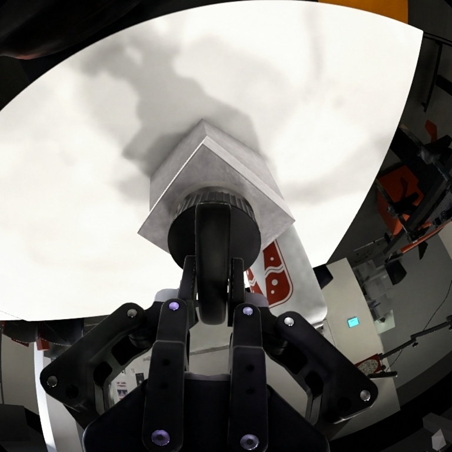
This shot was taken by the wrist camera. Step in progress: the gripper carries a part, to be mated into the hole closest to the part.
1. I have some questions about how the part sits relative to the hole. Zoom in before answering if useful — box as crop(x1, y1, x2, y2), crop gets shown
crop(150, 130, 340, 320)
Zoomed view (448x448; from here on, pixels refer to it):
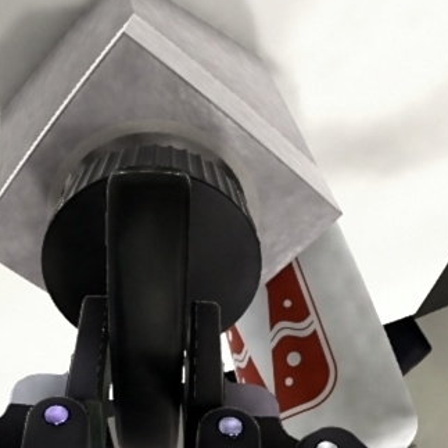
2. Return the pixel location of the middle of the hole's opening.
(152, 220)
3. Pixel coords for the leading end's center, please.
(152, 237)
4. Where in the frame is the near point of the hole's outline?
(160, 132)
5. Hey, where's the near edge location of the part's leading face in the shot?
(160, 143)
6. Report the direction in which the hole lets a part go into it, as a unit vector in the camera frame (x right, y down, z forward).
[0.00, -0.53, 0.85]
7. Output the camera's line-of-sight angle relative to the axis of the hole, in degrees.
31.3
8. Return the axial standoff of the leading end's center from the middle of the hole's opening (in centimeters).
1.9
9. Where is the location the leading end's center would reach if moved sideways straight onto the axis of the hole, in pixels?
(150, 249)
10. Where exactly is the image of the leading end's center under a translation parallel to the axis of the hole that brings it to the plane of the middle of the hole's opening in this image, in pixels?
(154, 209)
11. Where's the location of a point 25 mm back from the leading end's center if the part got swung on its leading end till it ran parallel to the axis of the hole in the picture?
(149, 282)
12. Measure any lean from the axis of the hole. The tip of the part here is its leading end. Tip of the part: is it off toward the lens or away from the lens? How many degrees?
Away from the lens, 2.9°
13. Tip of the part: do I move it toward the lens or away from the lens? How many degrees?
Toward the lens, 2.9°
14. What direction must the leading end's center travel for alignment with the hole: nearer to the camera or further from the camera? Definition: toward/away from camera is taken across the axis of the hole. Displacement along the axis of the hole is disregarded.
Further
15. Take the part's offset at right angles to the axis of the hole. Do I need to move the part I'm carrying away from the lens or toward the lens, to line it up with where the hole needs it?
I need to move it away from the lens.
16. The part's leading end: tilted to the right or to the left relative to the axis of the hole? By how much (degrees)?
0.9° left
